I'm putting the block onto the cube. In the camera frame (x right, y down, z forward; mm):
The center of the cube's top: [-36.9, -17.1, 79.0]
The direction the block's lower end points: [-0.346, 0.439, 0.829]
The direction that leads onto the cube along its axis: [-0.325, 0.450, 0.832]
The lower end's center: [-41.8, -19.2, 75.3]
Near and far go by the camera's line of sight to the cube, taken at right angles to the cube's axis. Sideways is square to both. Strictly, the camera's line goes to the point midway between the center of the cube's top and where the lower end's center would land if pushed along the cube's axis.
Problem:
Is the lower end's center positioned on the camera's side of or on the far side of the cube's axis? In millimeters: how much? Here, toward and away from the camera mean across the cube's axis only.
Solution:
Far side, 2.1 mm
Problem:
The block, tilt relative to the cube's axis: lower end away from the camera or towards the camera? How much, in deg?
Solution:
Away, 1 deg
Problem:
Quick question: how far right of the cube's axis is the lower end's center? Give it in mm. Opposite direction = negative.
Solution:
-5.6
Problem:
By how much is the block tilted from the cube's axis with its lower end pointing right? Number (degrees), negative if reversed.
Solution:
-1
